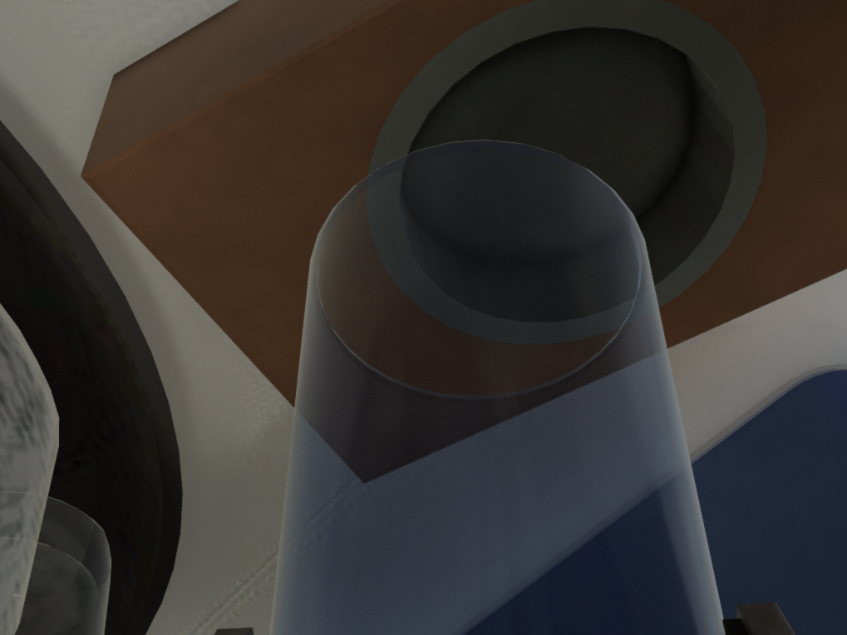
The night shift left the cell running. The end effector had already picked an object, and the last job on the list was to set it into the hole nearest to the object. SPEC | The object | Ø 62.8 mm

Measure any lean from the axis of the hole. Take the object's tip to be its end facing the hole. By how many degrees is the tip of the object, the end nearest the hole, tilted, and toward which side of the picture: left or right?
8° to the right
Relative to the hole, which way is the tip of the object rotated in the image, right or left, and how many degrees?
Right, 8 degrees
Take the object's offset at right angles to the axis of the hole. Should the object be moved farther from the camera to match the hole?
No
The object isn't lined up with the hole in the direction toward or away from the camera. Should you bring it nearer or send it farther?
Nearer
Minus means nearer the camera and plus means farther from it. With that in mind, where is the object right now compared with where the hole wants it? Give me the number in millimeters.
+5.9 mm
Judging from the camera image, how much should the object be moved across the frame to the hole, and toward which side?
21.6 mm toward the right
